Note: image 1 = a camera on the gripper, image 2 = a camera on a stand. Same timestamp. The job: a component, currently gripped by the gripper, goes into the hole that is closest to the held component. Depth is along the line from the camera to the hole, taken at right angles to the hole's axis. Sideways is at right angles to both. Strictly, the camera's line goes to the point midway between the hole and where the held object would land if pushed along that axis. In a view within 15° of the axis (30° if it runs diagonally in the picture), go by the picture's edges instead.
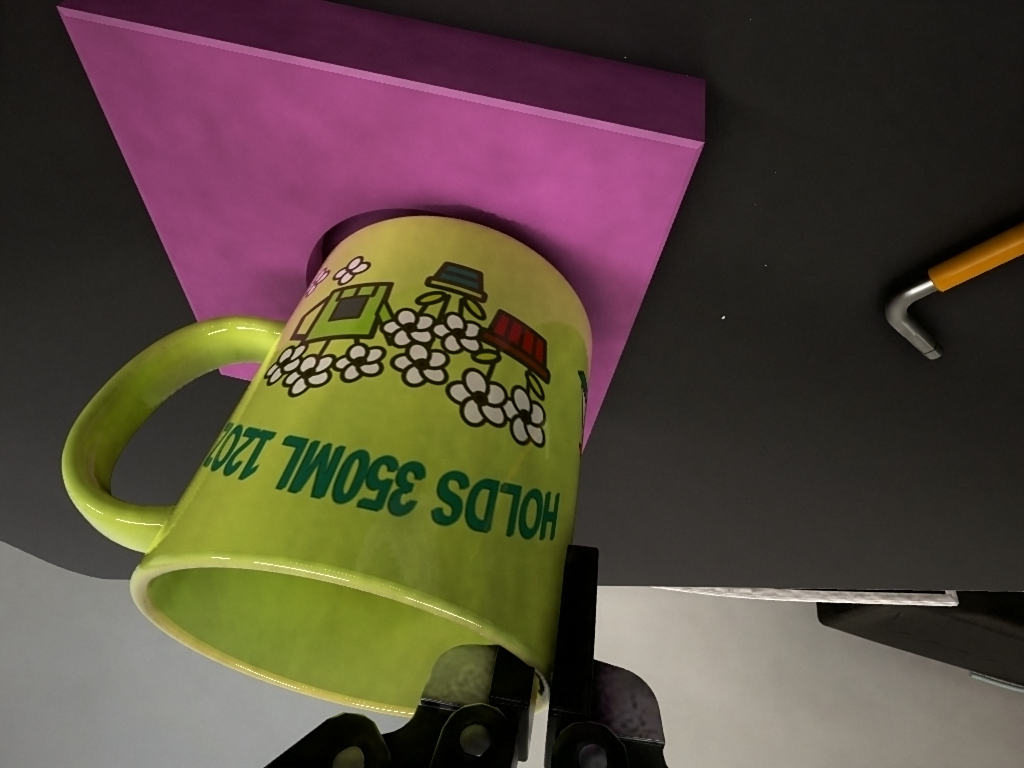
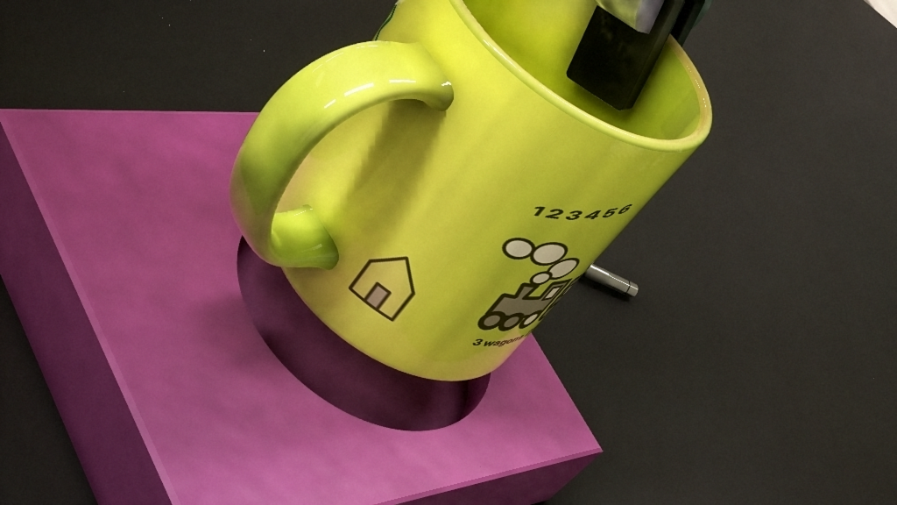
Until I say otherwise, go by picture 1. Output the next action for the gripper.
Tilt the component's tail end 3° to the far side, pivoting on its leading end. Move the component 6.4 mm left and 7.8 mm to the far side. Then push it straight in.
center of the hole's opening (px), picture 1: (435, 321)
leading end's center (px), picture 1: (453, 332)
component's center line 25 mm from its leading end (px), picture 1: (433, 394)
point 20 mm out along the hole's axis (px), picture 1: (417, 368)
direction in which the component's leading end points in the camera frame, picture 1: [0.17, -0.74, 0.65]
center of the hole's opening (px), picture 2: (369, 306)
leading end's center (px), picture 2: (393, 270)
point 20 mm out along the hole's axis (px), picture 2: (404, 265)
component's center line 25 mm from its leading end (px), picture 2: (437, 213)
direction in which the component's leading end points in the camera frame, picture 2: [-0.52, 0.66, 0.54]
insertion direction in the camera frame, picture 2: [-0.53, 0.61, 0.59]
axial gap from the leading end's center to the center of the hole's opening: 8.3 mm
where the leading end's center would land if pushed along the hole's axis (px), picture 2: (379, 287)
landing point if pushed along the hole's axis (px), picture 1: (460, 313)

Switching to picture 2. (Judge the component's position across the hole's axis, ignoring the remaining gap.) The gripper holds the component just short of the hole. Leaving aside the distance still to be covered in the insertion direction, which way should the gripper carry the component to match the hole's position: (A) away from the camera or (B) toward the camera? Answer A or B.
B
